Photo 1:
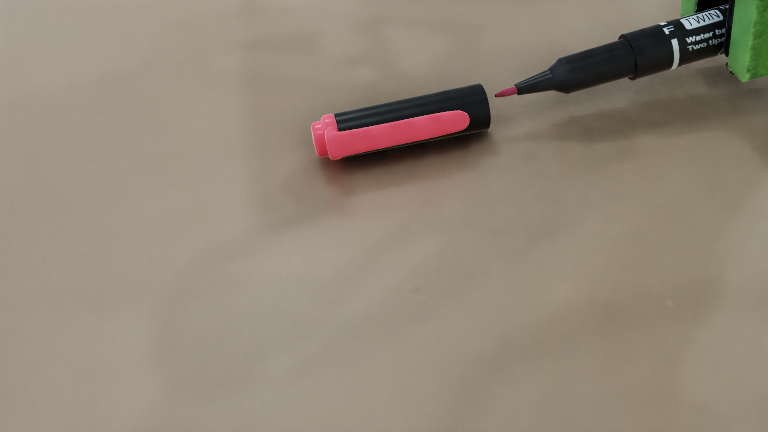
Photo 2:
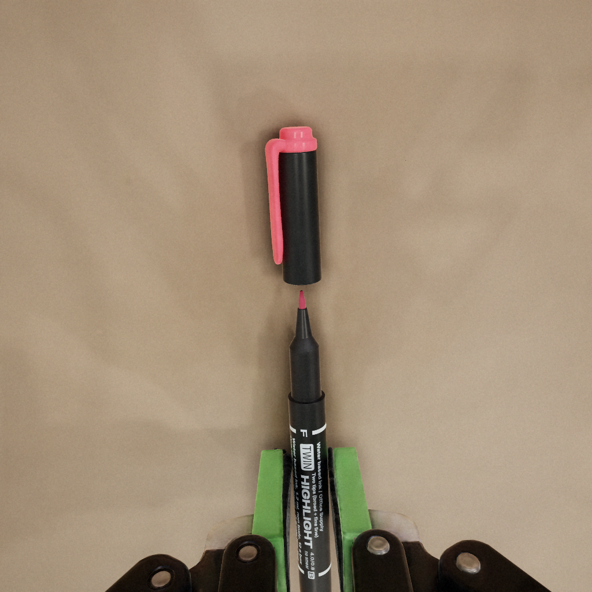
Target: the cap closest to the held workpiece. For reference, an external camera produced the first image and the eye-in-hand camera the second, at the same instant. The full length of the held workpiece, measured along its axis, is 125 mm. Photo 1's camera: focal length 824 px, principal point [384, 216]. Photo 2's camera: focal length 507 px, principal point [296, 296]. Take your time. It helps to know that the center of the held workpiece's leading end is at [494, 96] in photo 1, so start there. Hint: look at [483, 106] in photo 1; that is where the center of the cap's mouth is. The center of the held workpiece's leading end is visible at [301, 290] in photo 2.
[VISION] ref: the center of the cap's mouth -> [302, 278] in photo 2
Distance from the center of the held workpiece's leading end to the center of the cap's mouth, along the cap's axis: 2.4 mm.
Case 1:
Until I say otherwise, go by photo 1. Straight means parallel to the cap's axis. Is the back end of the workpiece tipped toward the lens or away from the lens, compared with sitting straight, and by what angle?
Toward the lens, 3.4°
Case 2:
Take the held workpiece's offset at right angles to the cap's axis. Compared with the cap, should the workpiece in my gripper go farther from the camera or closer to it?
It should go farther from the camera.
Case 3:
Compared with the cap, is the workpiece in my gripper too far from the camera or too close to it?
It's too close to the camera.
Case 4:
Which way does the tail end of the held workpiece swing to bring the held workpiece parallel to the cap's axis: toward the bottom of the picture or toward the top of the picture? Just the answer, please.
Down
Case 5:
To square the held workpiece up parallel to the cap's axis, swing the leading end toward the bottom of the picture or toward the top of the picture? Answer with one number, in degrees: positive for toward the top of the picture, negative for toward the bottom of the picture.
4.7
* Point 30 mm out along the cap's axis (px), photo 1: [607, 81]
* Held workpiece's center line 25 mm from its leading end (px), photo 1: [599, 65]
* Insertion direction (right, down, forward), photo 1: [-0.97, 0.21, -0.10]
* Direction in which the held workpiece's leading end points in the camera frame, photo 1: [-0.96, 0.28, -0.03]
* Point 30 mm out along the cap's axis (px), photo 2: [306, 373]
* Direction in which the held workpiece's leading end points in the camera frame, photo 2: [-0.05, -0.96, -0.28]
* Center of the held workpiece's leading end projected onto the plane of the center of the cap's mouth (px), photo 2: [301, 281]
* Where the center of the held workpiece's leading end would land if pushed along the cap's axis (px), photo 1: [484, 98]
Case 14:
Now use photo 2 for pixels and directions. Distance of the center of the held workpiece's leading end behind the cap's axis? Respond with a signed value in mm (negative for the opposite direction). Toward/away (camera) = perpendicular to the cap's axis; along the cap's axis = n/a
-3
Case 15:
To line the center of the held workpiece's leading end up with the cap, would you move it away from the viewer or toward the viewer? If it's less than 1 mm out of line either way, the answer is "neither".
Away
